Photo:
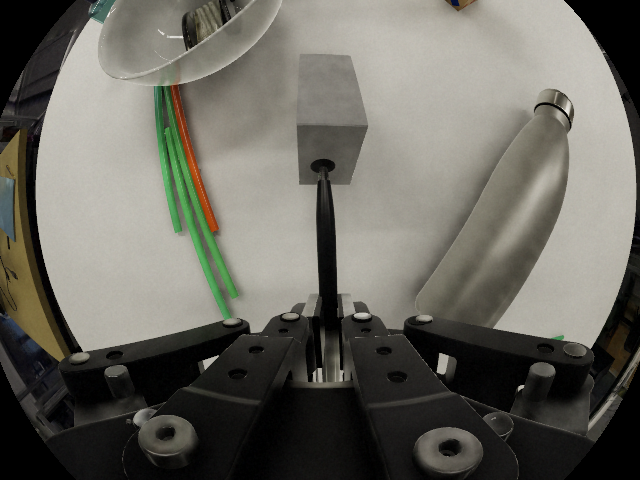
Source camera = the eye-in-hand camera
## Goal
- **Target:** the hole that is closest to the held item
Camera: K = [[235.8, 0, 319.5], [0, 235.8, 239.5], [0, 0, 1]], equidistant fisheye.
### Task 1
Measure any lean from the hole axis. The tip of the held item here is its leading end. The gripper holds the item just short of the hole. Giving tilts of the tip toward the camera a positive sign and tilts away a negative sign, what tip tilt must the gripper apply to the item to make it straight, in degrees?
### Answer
-21°

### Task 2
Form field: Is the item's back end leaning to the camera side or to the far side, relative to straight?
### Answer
The back end leans 21° to the far side.

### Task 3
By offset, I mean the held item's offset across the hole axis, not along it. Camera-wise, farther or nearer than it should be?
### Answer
Nearer

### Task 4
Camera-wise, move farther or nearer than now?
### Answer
Farther

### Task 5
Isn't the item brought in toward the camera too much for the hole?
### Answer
Yes
